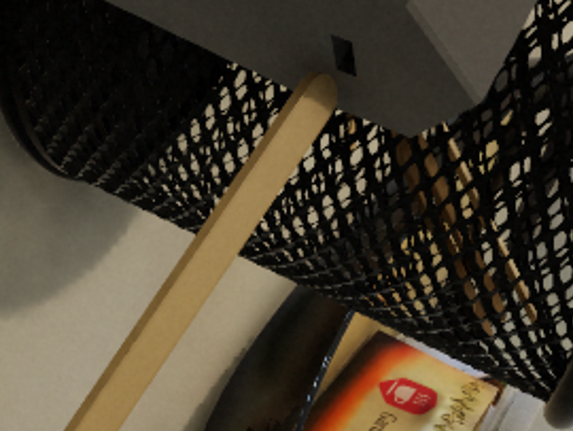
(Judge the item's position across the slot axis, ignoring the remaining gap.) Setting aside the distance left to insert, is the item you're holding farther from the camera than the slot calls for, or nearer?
Farther
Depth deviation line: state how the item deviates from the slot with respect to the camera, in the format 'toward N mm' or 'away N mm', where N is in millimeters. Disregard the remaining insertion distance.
away 5.1 mm
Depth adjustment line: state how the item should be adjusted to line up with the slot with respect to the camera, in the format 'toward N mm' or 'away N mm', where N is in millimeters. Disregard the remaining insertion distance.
toward 5.1 mm
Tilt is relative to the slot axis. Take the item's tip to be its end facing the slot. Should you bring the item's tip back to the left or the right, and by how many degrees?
The left, 4.6°
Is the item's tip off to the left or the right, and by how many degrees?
The right, 4.6°
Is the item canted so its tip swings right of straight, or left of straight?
Right
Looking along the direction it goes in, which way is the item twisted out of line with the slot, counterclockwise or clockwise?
It's twisted 21.5° counterclockwise out of line.
